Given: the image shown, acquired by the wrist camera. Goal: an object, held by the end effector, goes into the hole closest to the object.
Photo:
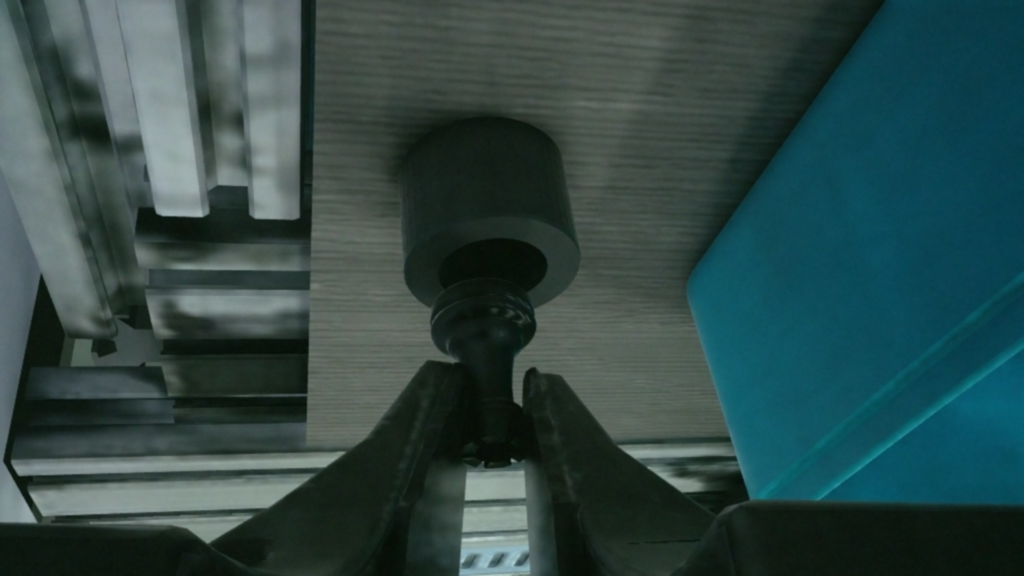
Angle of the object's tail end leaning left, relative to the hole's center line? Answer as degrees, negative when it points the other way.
0.4

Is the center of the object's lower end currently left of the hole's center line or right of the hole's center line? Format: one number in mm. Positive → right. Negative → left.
-2.8

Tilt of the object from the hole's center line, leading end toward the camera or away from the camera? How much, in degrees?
Away, 2.8°

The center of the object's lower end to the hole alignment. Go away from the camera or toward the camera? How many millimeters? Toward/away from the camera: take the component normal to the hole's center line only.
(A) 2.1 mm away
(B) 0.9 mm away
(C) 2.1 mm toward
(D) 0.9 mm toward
B
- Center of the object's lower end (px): [481, 307]
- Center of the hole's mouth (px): [493, 271]
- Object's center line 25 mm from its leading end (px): [494, 439]
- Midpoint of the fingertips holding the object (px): [496, 360]
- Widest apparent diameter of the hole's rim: 110 px
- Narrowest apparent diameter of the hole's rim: 63 px
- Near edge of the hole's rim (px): [489, 238]
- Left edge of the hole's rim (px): [438, 278]
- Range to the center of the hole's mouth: 15.8 cm
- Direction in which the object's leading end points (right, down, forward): [-0.10, -0.80, 0.60]
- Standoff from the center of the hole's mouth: 7.7 mm
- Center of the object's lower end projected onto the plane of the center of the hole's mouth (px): [477, 270]
